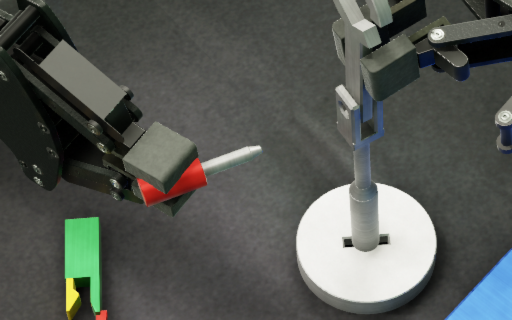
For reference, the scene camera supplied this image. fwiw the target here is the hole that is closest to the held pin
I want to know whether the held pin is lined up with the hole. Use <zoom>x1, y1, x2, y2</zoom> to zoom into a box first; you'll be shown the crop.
<zoom>150, 10, 400, 260</zoom>
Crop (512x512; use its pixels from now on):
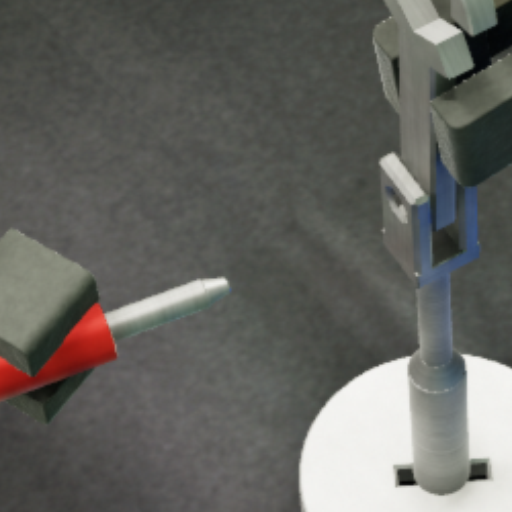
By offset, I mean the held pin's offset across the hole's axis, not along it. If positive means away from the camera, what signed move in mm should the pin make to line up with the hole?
+7.4 mm
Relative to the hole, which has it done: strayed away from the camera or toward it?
toward
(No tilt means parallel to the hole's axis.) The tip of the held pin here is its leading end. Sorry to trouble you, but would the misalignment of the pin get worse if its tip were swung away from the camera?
No
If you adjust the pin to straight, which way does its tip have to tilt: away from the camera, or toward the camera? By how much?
Away from the camera, 5.5 degrees
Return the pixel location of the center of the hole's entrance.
(397, 204)
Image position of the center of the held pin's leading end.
(228, 284)
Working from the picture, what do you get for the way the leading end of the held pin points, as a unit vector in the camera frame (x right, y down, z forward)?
[0.93, -0.34, 0.12]
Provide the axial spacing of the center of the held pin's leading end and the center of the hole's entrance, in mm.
34.5 mm
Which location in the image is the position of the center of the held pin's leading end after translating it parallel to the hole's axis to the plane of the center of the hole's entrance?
(405, 194)
